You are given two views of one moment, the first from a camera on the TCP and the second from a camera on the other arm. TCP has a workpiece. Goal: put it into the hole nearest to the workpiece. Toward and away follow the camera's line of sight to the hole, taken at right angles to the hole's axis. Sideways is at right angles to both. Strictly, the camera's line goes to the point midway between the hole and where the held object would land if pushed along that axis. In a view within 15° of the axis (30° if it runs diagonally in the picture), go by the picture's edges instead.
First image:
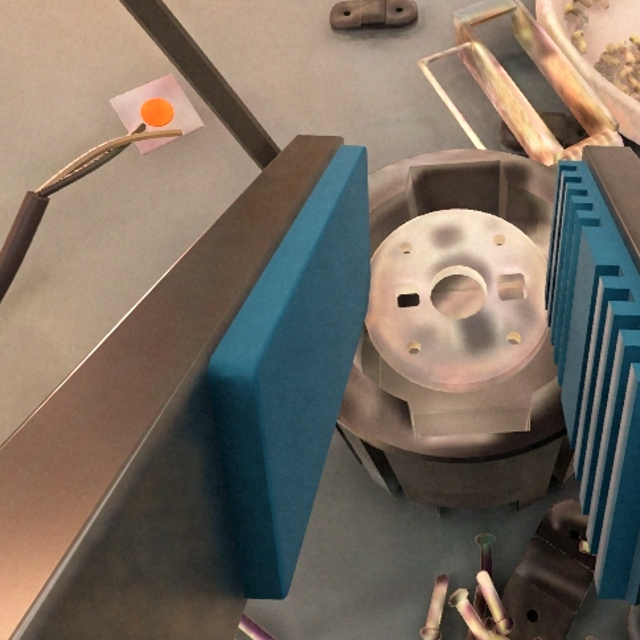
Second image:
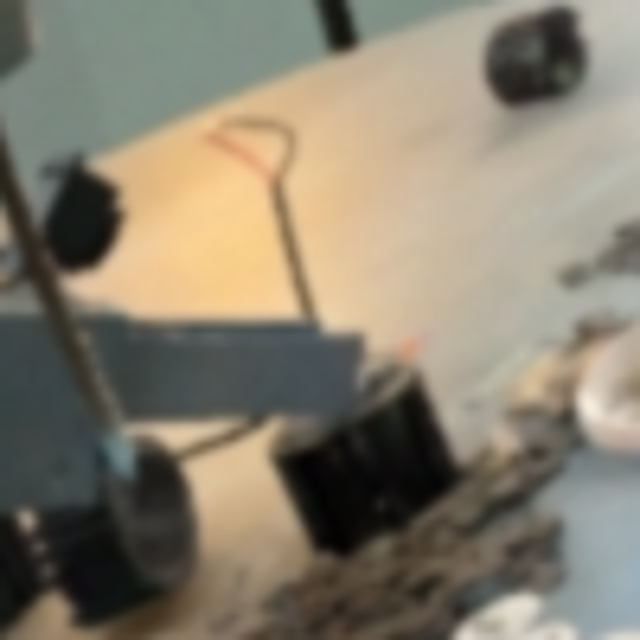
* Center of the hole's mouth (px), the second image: x=340, y=404
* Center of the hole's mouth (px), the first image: x=462, y=282
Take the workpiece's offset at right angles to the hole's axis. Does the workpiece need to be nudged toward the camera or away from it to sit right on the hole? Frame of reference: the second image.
Away from it
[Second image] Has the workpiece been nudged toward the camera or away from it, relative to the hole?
Toward it
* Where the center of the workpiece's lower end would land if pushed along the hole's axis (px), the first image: x=458, y=308
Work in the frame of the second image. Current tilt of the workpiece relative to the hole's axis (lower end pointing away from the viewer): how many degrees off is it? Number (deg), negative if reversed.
5
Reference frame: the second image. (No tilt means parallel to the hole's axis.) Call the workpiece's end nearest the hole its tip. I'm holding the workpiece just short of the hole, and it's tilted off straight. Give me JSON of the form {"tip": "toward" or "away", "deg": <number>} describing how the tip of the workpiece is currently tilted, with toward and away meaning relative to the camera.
{"tip": "away", "deg": 5}
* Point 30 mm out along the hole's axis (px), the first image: x=450, y=141
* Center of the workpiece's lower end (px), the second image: x=326, y=404
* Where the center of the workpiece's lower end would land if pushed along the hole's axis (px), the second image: x=329, y=412
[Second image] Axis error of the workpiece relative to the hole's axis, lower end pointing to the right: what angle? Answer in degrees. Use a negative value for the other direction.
4
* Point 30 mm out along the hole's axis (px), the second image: x=303, y=313
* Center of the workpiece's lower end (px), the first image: x=458, y=299
